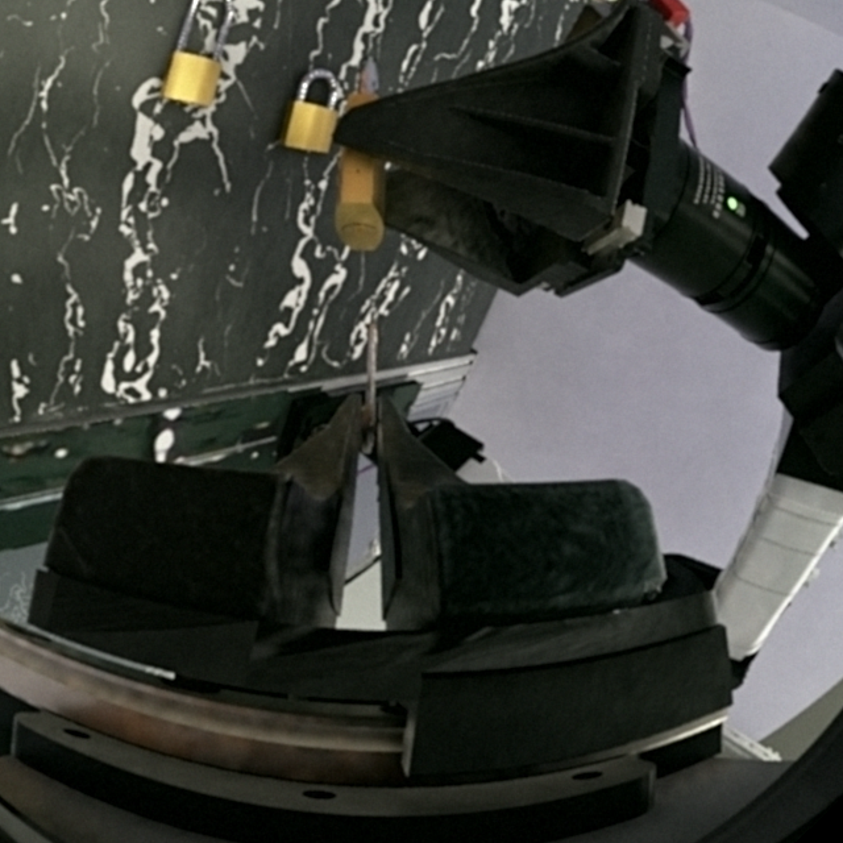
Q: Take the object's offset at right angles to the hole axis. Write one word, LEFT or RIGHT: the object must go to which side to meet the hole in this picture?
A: LEFT
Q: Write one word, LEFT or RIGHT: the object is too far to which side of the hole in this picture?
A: RIGHT
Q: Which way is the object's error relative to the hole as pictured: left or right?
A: Right
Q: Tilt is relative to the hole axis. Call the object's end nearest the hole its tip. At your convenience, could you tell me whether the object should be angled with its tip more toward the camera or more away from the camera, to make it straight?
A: Away
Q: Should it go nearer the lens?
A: No
